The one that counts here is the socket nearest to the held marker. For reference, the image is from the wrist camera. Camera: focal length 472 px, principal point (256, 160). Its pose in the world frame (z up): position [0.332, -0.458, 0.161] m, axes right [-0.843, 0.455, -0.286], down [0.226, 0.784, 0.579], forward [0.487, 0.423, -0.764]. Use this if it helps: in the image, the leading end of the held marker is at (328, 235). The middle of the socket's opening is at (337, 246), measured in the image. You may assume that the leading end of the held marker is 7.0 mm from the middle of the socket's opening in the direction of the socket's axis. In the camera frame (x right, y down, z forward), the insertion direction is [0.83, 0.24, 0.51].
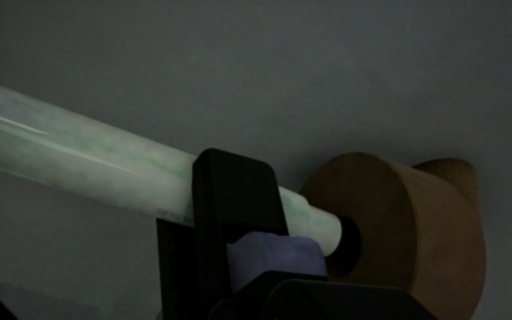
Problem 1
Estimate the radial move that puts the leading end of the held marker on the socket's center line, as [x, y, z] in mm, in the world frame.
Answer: [3.3, 1.9, 0.3]

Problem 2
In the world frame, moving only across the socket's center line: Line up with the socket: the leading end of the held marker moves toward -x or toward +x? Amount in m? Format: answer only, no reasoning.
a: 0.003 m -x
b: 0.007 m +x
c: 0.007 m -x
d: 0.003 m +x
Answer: d

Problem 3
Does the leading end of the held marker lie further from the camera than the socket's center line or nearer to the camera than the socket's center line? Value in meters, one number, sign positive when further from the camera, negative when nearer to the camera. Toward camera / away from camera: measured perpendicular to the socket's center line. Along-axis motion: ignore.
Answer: -0.003

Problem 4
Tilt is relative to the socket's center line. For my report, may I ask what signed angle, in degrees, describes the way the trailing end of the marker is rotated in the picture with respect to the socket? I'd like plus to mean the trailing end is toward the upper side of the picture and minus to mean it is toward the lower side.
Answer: +5°

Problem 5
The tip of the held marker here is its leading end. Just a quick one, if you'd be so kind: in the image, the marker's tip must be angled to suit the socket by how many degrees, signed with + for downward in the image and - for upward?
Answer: -5°

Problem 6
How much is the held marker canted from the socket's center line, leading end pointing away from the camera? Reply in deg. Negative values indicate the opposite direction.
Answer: -4

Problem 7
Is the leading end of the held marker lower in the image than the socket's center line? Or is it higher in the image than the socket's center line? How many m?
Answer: 0.003 m higher

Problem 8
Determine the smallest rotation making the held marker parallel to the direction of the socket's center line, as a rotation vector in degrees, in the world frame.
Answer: [-5, -3, 0]
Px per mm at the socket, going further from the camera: 2.2
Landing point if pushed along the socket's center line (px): (345, 239)
